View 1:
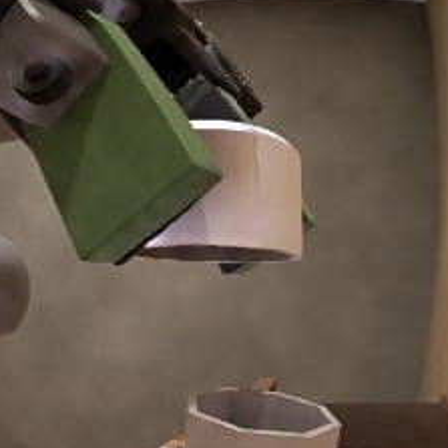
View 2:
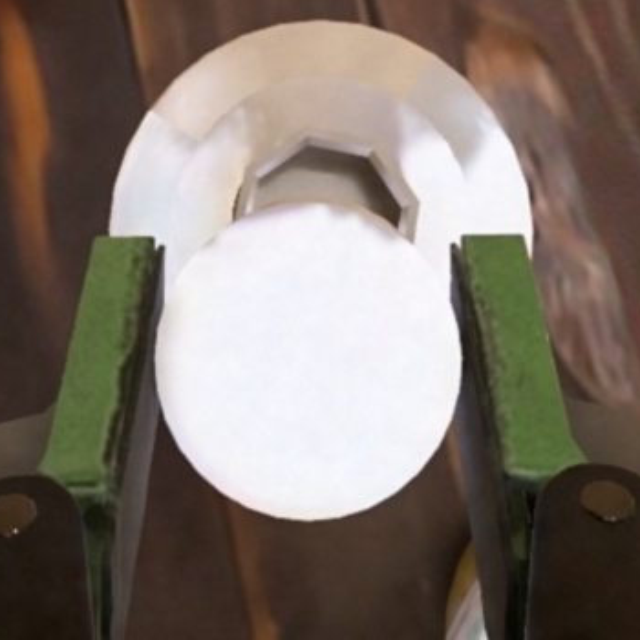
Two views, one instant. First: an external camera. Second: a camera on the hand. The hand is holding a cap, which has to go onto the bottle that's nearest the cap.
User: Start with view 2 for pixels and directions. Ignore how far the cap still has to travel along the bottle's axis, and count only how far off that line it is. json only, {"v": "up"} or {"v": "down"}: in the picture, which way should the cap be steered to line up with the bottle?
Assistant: {"v": "up"}

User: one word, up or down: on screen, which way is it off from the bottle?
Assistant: down

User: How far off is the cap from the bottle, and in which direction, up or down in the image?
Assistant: 13.9 mm down

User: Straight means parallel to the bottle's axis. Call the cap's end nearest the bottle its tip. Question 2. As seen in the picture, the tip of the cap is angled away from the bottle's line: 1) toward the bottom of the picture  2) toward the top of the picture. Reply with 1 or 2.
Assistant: 2

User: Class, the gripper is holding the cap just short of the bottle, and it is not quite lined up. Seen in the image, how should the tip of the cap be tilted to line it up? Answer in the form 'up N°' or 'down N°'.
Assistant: down 4°

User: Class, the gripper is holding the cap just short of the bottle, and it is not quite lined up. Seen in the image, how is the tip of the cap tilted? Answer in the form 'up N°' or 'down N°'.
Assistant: up 4°

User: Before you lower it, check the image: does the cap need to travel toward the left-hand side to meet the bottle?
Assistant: No
